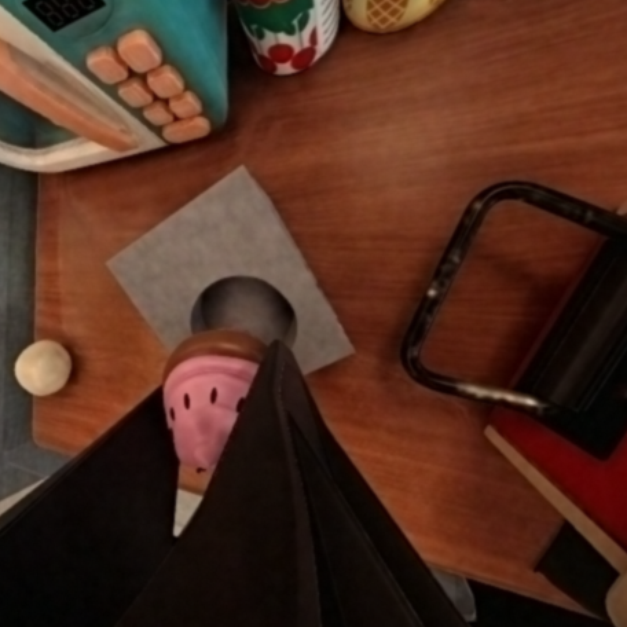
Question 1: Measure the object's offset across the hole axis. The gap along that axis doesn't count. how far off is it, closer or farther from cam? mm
farther, 5.8 mm

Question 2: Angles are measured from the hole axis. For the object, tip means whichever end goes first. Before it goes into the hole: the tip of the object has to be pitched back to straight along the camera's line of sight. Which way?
Away from the lens

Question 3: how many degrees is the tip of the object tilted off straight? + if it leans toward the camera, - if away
+9°

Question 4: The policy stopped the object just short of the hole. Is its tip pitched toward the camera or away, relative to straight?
Its tip is pitched toward the camera.
